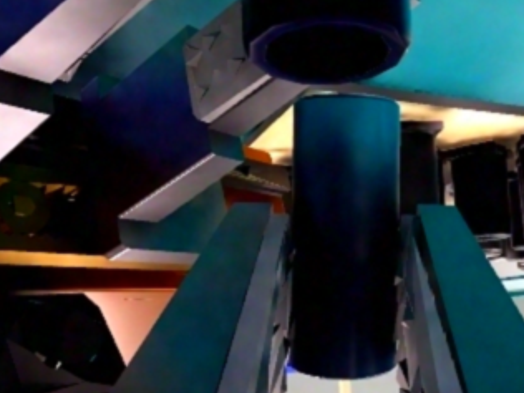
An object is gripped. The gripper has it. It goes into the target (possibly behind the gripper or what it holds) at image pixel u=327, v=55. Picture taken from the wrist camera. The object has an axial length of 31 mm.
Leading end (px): (347, 102)
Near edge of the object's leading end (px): (346, 92)
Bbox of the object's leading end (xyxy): [293, 92, 400, 111]
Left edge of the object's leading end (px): (293, 101)
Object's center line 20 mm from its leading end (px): (344, 272)
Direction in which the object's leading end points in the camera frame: [0.01, -1.00, 0.00]
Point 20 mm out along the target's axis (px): (335, 230)
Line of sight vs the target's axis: 66°
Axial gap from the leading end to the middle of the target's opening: 4.5 mm
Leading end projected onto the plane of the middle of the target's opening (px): (345, 66)
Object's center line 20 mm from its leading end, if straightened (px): (355, 273)
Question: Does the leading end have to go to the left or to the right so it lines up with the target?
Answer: Left
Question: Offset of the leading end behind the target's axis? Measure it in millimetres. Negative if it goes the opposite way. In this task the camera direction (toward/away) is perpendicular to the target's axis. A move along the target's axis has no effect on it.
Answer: 3.3
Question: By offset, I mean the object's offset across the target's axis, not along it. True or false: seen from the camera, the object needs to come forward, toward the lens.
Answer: True
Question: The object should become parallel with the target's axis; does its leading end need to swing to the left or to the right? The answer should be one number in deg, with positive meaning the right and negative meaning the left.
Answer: -3
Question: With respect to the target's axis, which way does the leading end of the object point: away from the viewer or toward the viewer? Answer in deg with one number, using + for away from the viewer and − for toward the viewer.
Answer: -10
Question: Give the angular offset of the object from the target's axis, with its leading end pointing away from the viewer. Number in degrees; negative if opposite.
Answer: -10
